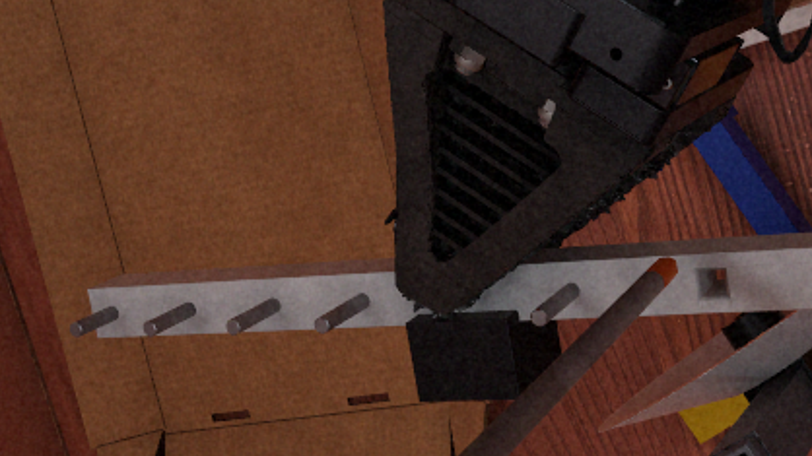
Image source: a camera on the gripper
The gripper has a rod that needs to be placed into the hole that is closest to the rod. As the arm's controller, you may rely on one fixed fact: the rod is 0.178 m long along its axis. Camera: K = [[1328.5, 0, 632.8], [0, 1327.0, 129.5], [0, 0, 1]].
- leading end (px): [671, 263]
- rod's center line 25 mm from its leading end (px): [635, 299]
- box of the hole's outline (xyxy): [696, 269, 727, 298]
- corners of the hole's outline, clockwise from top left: [696, 271], [724, 269], [727, 296], [700, 298]
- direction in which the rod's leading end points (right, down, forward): [0.30, -0.19, 0.93]
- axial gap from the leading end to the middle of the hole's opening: 0.0146 m
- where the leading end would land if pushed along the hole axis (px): [690, 246]
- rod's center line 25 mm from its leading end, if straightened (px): [633, 296]
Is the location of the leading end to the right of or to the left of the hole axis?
left
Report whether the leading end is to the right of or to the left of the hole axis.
left
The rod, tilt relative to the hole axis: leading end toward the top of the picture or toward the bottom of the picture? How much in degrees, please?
1.4° up
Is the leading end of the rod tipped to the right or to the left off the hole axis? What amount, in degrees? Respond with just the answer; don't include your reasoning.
1.0° left
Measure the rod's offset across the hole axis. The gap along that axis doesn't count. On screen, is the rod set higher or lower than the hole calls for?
higher
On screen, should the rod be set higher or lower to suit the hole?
lower
